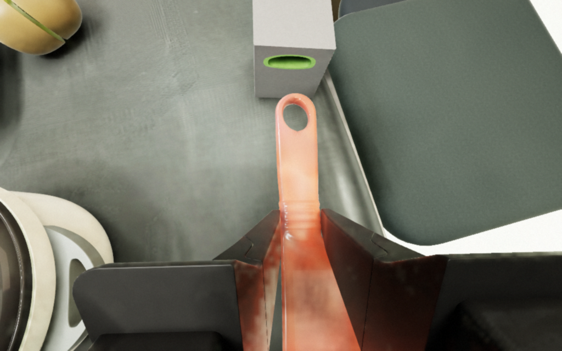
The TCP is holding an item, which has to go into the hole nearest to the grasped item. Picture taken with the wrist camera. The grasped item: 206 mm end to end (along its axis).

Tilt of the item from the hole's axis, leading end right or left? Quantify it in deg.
0.6° left
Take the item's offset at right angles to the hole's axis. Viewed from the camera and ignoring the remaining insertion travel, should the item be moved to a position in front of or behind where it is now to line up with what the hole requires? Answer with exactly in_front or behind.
in_front
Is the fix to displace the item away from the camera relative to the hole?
No
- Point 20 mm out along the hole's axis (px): (291, 92)
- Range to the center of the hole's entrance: 14.4 cm
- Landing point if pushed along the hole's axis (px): (293, 66)
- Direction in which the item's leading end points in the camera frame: [-0.05, -0.97, 0.22]
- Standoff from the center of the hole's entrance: 20 mm
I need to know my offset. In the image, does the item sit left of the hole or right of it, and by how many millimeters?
Right of it, 2 mm
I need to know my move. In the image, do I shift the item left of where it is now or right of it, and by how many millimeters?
Left of it, 2 mm
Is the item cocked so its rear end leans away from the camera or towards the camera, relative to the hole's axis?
Towards
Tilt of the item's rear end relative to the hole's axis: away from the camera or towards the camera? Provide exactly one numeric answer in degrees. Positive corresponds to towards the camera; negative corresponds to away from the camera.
+2.1
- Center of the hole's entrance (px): (289, 62)
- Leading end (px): (294, 95)
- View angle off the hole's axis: 51.0°
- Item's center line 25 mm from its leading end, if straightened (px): (297, 134)
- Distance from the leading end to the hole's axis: 4 mm
